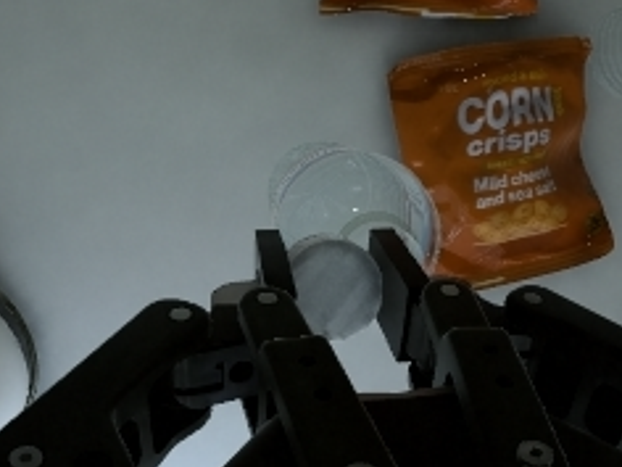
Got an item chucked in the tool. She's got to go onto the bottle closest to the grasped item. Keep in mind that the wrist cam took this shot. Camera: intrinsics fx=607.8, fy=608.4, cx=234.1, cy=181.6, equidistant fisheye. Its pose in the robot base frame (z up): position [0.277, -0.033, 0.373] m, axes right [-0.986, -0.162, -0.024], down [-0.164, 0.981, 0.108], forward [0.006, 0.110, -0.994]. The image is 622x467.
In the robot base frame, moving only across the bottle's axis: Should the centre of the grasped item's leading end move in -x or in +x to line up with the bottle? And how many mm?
20.1 mm -x

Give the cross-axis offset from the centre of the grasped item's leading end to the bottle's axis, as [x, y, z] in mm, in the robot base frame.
[-20.1, -4.7, 0.0]

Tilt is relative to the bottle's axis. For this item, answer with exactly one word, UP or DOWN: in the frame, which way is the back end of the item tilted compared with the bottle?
UP

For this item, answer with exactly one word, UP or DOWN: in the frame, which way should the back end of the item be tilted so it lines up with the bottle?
DOWN

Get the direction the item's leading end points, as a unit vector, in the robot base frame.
[0.04, 0.10, -0.99]

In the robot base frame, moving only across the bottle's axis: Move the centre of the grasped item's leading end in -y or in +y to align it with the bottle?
-y

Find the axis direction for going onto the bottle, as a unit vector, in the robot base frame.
[0.00, 0.00, -1.00]
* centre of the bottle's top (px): (376, 256)
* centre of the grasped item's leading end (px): (323, 282)
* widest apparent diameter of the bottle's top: 91 px
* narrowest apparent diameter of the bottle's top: 85 px
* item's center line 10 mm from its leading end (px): (330, 289)
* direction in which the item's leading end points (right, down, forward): [-0.03, -0.02, 1.00]
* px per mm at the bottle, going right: 3.0

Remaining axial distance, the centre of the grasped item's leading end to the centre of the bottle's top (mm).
Hard to tell at this size: about 11 to 32 mm. A closer look would help.
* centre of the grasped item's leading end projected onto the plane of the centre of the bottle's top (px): (314, 261)
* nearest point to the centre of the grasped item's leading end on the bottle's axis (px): (394, 276)
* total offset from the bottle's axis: 20.6 mm
